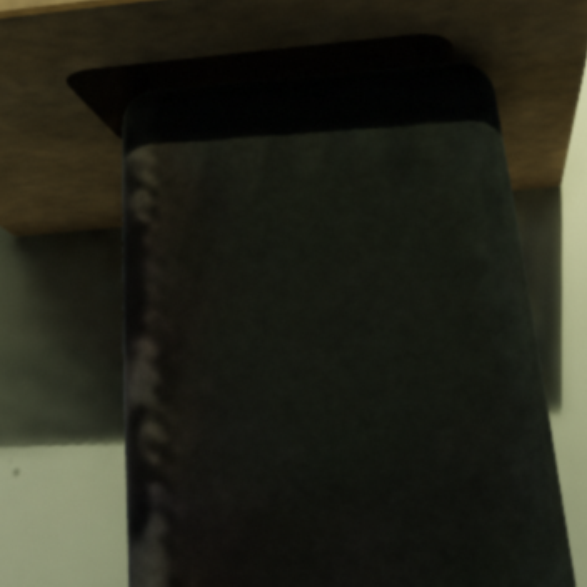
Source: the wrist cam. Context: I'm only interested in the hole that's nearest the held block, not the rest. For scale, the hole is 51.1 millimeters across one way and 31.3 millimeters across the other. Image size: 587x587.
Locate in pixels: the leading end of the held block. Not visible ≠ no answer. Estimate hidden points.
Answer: (311, 102)
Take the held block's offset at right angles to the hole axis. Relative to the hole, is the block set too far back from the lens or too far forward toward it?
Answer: Too far back from the lens, 4.5 mm.
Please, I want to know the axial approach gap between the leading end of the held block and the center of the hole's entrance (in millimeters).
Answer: 0.1
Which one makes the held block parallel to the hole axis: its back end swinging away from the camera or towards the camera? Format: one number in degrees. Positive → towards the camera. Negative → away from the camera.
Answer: 1
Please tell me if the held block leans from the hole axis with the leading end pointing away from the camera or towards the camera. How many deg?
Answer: 1° towards
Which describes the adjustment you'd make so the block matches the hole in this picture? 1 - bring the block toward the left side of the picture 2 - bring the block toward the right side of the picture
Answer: 1
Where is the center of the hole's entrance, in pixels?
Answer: (271, 93)
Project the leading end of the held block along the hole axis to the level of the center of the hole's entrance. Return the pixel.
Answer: (311, 101)
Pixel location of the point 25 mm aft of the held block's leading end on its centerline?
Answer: (327, 283)
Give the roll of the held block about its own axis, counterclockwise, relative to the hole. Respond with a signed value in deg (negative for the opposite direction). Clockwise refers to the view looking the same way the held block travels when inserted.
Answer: -1
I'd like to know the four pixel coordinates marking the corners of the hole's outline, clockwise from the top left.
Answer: (57, 72), (456, 27), (461, 111), (122, 145)
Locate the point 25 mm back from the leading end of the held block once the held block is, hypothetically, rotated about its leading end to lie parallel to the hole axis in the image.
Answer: (324, 283)
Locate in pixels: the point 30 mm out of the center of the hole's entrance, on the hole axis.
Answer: (285, 318)
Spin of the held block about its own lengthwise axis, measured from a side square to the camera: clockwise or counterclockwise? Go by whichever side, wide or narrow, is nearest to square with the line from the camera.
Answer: Counterclockwise
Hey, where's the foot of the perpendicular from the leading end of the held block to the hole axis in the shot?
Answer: (271, 93)
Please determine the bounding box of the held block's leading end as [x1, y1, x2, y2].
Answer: [126, 47, 480, 147]
